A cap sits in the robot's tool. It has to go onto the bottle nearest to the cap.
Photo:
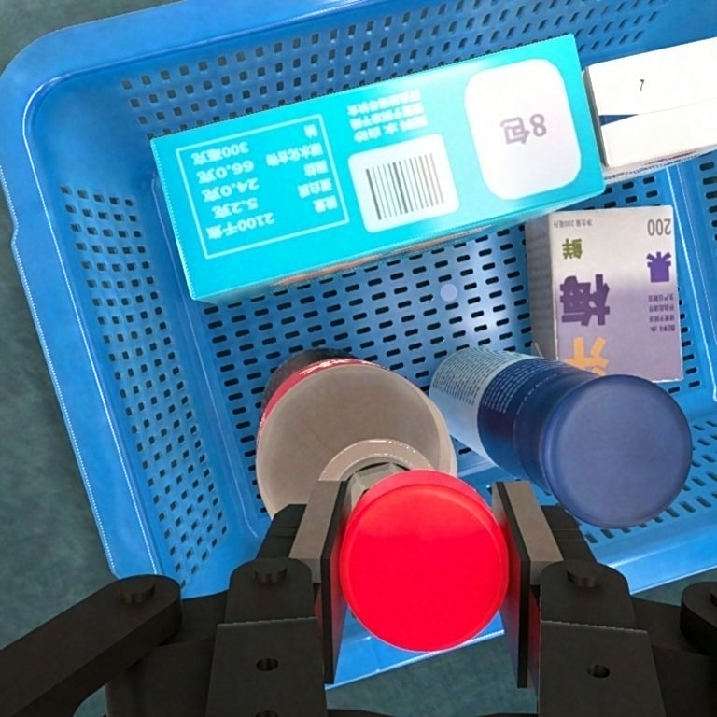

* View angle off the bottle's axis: 18°
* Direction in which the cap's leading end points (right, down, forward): [0.04, -0.04, 1.00]
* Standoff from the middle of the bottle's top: 27 mm
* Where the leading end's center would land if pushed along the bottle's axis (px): (397, 508)
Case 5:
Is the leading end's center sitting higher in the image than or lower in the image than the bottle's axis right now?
Higher
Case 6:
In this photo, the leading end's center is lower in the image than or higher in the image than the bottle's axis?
Higher
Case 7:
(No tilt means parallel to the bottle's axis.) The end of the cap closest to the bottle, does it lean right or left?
It leans right.
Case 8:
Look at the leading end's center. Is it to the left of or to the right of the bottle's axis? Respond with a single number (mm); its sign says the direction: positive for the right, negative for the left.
1
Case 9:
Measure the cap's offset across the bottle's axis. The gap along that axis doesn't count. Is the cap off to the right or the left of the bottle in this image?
The right
